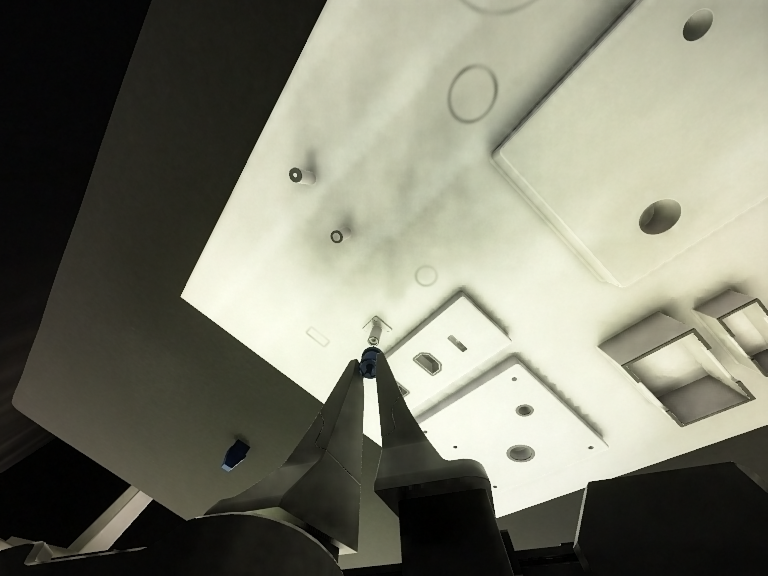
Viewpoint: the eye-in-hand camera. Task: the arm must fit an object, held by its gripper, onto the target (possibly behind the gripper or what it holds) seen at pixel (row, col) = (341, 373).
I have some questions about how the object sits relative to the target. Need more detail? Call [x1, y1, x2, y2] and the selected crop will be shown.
[330, 320, 430, 420]
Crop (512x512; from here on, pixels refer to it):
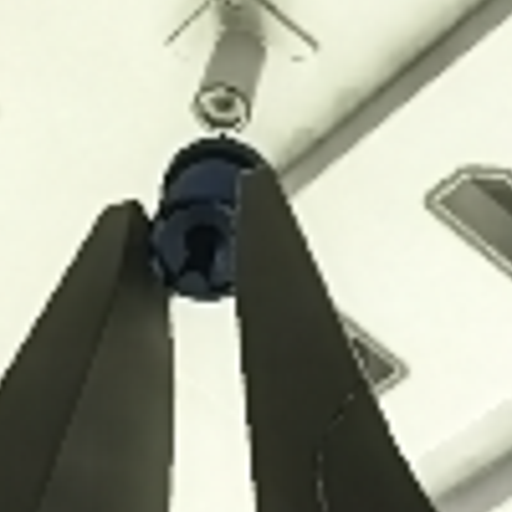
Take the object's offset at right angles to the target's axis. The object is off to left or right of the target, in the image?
Right
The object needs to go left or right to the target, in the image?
Left
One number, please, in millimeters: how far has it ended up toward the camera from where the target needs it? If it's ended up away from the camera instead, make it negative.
+1.7 mm
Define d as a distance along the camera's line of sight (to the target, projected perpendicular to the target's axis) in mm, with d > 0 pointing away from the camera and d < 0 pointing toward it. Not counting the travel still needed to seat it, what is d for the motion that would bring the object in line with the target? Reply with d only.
1.7
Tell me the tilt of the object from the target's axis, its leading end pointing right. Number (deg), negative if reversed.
0
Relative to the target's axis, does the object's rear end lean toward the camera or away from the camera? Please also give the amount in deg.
toward, 12°
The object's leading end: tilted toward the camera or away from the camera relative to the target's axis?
away
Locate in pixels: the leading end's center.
(220, 188)
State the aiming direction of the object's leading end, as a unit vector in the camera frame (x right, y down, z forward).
[0.09, -0.17, 0.98]
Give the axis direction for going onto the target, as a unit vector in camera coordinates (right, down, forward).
[0.15, -0.36, 0.92]
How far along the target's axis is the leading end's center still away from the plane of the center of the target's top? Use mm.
17.1 mm
